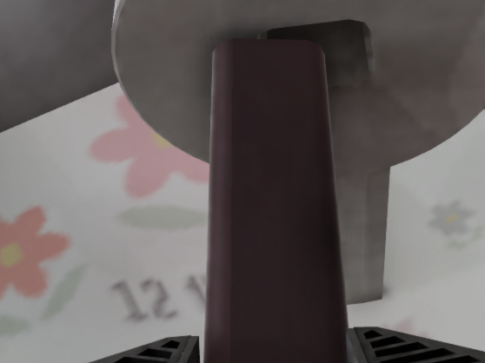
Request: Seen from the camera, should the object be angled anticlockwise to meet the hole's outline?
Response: Yes

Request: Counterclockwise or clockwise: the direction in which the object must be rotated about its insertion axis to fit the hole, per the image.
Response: counterclockwise

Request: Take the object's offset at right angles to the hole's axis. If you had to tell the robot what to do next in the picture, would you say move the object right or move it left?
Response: I'd say move it right.

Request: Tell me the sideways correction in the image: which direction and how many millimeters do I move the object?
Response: Right, 9.1 mm
